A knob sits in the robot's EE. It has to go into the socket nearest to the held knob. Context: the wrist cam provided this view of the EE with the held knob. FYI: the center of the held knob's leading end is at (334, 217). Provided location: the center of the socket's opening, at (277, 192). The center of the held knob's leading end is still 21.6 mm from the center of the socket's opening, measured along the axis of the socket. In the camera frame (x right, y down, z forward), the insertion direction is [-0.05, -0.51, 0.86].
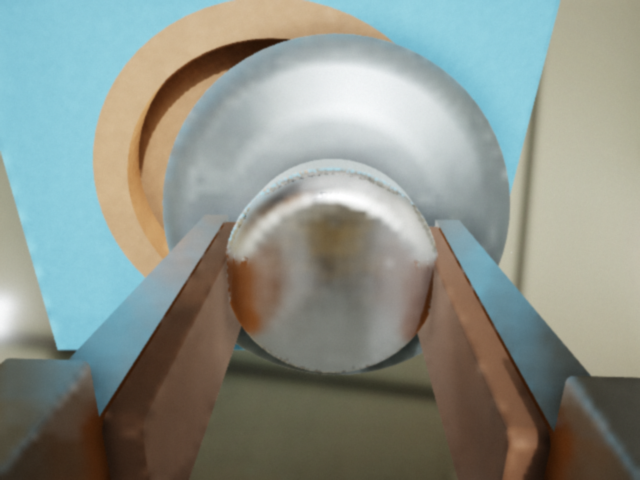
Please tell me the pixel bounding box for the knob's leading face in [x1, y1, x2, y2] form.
[165, 35, 508, 371]
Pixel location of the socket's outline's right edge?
(421, 187)
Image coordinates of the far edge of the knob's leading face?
(334, 372)
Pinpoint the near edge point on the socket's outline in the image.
(266, 38)
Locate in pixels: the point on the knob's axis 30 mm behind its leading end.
(331, 261)
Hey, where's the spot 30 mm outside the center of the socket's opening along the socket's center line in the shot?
(273, 258)
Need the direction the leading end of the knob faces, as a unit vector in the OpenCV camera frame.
[0.04, -0.26, 0.97]
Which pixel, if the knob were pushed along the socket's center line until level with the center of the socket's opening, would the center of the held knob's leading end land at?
(327, 175)
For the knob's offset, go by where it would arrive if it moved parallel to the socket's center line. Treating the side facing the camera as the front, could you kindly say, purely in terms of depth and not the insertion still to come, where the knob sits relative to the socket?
In front of it
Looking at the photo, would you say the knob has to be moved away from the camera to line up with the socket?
Yes
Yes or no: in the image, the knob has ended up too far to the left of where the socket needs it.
No
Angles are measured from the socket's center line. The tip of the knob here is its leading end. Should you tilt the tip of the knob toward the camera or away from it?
toward
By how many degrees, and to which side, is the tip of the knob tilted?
5° to the right
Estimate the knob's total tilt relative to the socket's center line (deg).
16°
